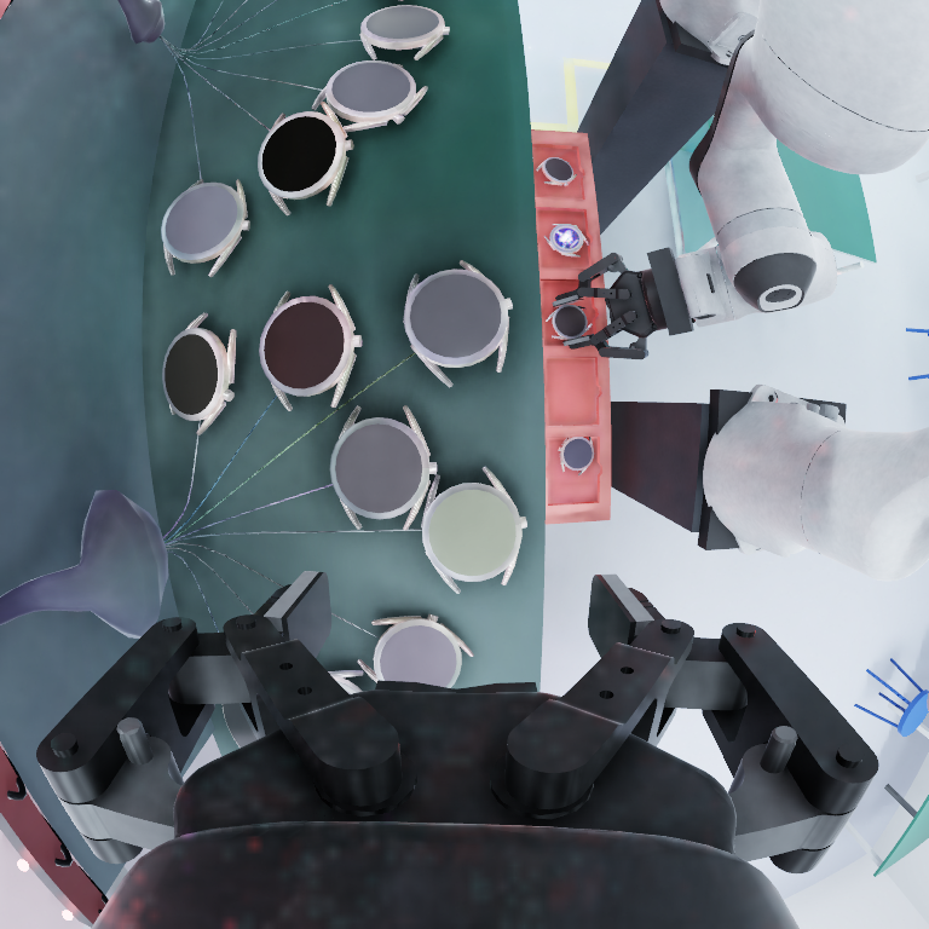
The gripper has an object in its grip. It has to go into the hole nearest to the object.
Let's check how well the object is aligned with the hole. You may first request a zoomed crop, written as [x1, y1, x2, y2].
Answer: [510, 240, 660, 390]
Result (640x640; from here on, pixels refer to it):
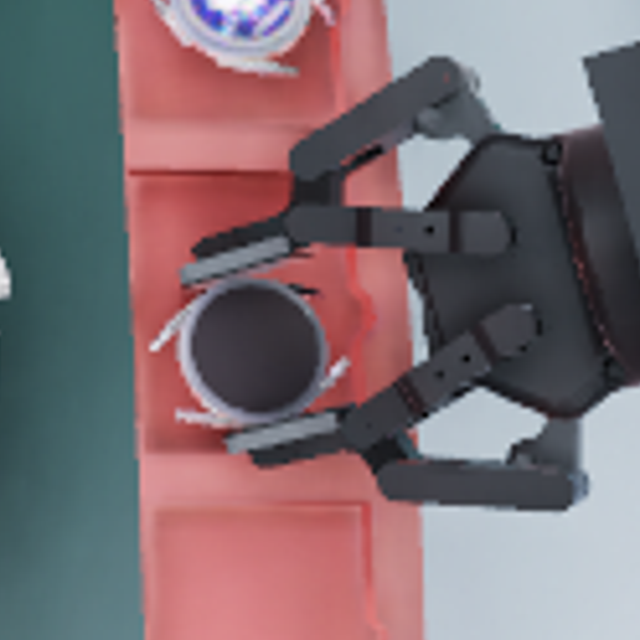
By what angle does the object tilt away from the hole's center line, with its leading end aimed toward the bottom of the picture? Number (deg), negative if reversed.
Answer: 2
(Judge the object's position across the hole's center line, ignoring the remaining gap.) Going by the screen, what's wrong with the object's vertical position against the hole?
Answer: It's low
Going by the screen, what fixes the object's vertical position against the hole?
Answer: Bring it higher
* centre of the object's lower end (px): [248, 355]
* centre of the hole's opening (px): [249, 309]
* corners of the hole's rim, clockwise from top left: [112, 166], [363, 173], [380, 454], [127, 453]
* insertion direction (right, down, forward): [-0.02, -0.13, 0.99]
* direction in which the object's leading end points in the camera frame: [0.03, -0.10, 0.99]
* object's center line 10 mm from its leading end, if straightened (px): [256, 350]
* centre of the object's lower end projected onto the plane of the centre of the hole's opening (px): [246, 357]
